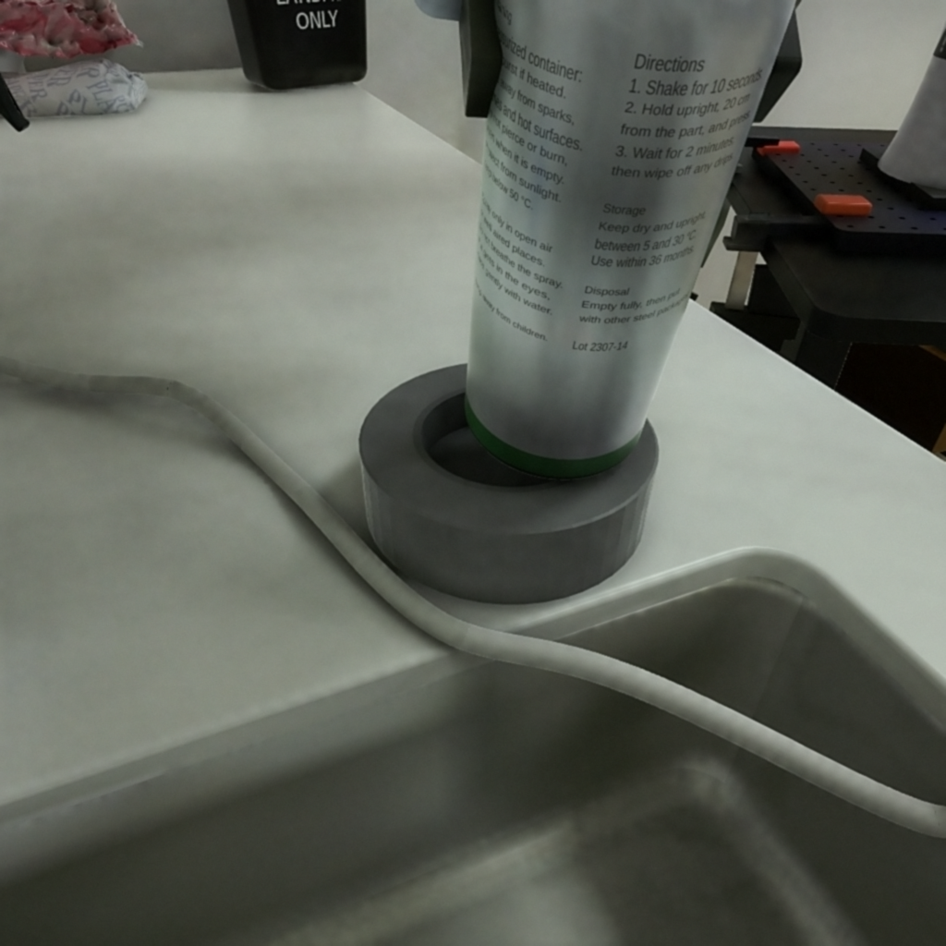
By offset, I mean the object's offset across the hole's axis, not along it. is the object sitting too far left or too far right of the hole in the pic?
too far right
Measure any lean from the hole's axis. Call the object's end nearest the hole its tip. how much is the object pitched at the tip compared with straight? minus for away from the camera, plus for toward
-12°
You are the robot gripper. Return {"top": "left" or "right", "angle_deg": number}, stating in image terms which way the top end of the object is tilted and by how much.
{"top": "right", "angle_deg": 4}
